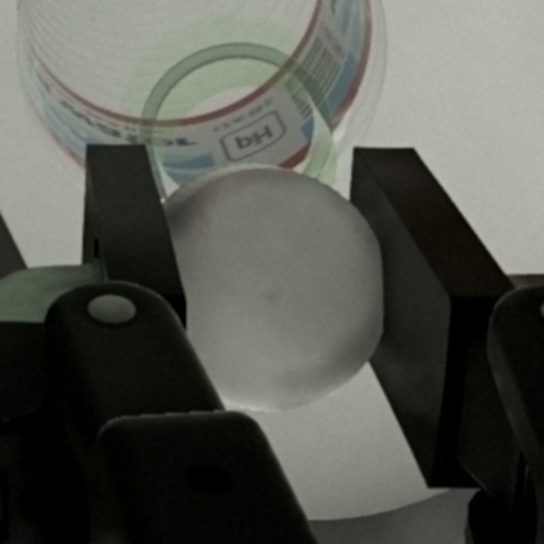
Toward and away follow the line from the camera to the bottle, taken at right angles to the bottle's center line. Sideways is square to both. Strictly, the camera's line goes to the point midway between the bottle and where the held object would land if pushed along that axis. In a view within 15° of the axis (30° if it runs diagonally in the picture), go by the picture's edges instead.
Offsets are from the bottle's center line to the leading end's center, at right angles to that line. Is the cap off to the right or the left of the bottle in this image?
The left
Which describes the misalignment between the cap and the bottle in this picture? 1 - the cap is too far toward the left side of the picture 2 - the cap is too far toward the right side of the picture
1
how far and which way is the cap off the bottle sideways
5 mm left
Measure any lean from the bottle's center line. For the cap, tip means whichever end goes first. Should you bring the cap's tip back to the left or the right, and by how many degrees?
The right, 9.0°
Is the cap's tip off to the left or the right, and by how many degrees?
The left, 9.0°
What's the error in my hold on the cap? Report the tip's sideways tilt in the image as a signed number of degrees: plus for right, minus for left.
-9.0°
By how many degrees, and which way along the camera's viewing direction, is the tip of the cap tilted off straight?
21.5° away from the camera
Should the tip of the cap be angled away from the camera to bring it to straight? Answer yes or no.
no
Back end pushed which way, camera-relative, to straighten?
Away from the camera.
